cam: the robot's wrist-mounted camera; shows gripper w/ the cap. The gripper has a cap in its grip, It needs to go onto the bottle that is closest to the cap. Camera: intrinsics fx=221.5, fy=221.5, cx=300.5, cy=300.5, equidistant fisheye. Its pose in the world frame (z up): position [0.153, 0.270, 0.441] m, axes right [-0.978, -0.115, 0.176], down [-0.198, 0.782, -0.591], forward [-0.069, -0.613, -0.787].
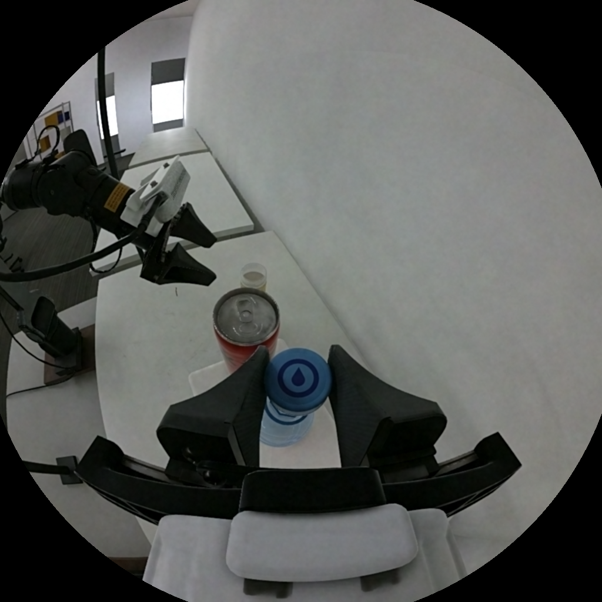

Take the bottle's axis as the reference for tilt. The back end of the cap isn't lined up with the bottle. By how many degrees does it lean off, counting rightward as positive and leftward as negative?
-8°
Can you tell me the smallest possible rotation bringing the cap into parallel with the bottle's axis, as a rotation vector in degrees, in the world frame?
[1, -8, 0]
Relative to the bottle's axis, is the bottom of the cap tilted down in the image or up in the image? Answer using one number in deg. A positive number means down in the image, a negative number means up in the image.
0
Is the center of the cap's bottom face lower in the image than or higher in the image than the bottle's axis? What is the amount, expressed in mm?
0.3 mm higher
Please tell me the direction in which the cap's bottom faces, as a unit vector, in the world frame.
[-0.14, -0.02, -0.99]
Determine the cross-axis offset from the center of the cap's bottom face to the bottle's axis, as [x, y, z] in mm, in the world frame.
[-0.3, 0.2, 0.0]
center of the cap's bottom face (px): (297, 385)
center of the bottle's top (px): (289, 398)
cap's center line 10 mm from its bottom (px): (298, 379)
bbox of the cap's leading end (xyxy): [266, 356, 329, 415]
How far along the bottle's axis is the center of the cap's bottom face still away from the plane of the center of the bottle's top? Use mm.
Can't tell exactly from nearly end-on: roughly 20 to 35 mm. A look from the side would settle it.
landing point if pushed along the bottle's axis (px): (289, 397)
